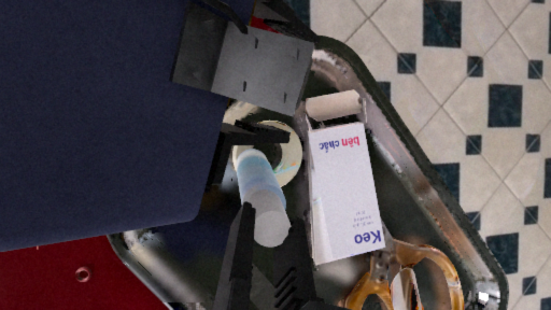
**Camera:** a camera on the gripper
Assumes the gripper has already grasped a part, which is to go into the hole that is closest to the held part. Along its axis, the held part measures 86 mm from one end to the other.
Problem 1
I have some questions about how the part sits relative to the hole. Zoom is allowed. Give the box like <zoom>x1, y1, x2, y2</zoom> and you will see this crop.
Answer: <zoom>160, 100, 310, 250</zoom>
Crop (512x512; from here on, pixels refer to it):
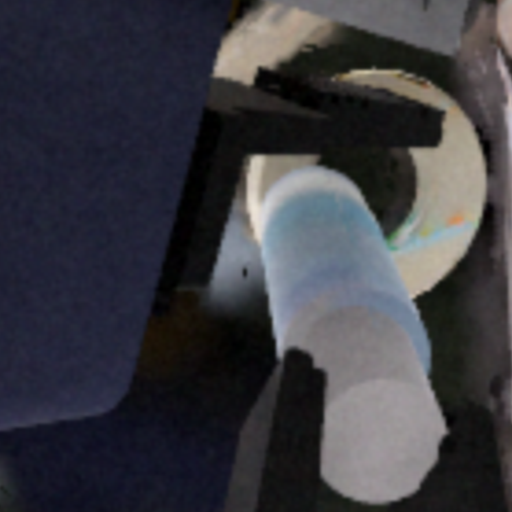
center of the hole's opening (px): (375, 189)
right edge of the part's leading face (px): (368, 220)
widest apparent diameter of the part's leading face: 107 px
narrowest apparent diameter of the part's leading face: 103 px
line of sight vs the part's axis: 19°
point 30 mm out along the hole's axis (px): (415, 198)
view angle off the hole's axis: 14°
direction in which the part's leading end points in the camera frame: [-0.16, -0.28, 0.94]
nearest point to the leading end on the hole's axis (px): (382, 191)
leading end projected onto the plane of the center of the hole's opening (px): (307, 217)

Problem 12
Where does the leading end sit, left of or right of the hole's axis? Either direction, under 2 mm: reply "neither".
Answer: left

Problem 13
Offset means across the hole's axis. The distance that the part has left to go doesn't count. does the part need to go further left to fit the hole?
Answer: no

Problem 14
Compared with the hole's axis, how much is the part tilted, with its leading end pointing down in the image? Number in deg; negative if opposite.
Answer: -13

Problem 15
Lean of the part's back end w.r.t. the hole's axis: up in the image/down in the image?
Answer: down

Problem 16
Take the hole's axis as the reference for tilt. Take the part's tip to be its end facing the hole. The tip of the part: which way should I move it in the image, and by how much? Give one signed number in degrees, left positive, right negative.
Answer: 5°

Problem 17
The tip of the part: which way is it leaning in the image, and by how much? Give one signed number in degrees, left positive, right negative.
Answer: -5°

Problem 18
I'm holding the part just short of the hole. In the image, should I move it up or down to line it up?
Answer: up

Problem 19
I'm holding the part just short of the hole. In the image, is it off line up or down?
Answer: down
